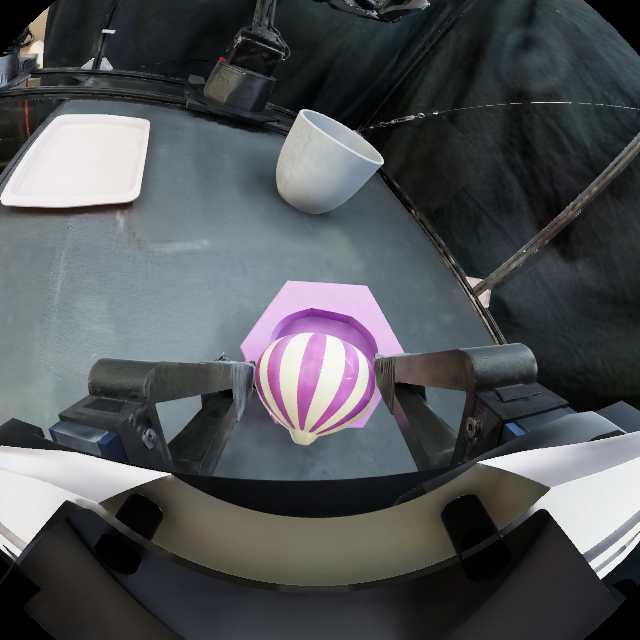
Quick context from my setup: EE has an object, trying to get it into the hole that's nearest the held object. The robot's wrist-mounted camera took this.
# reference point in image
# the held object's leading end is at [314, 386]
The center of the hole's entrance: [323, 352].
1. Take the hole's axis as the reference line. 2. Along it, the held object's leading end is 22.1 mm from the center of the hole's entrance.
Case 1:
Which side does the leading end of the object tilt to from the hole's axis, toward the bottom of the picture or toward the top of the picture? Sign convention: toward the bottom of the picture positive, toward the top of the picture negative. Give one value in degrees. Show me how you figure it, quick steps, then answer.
Leading end at [314, 386]
30 mm back along its center line: [312, 361]
If it were straight, that would be at [315, 385]
The difference has a component of 23.5 px toward the top of the picture
At about 2.68 px/mm, that's 23.5 / 2.68 = 8.8 mm
Its tail end leans asin(8.8 / 30) = 17° that way, so its leading end points toward the bottom of the picture
=> 17
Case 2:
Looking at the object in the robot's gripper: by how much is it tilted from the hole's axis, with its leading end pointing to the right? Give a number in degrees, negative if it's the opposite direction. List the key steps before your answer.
Leading end at [314, 386]
30 mm back along its center line: [312, 361]
If it were straight, that would be at [315, 385]
The difference has a component of 2.7 px to the left
At about 2.7 px/mm, that's 2.7 / 2.7 = 1.0 mm
Its tail end leans asin(1.0 / 30) = 2° that way, so its leading end points to the right
=> 2
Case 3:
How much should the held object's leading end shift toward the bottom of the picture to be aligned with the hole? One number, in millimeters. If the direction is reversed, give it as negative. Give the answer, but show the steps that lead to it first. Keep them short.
Leading end at [314, 386], hole at [323, 352]
Gap along the axis ≈ 22.1 mm
Pushed straight in, it lands at [314, 386]
Its miss has a component of 34.6 px toward the bottom of the picture
Scale that way ≈ 1.8 px/mm
Offset = 34.6 / 1.8 = 19.2 mm
=> -19.2
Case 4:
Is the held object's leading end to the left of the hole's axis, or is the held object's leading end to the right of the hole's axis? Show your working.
Leading end at [314, 386], hole at [323, 352]
Gap along the axis ≈ 22.1 mm
Pushed straight in, it lands at [314, 386]
Its miss has a component of 9.6 px to the left
Scale that way ≈ 1.82 px/mm
Offset = 9.6 / 1.82 = 5.3 mm
=> left
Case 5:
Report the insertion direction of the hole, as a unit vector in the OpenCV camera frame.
[-0.03, 0.24, 0.97]
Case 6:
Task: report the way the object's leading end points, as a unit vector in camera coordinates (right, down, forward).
[0.00, 0.52, 0.86]
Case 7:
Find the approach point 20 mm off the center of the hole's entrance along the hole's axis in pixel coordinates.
[325, 346]
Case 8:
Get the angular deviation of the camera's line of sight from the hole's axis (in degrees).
8°
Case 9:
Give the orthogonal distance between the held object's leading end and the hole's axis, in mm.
19.9 mm
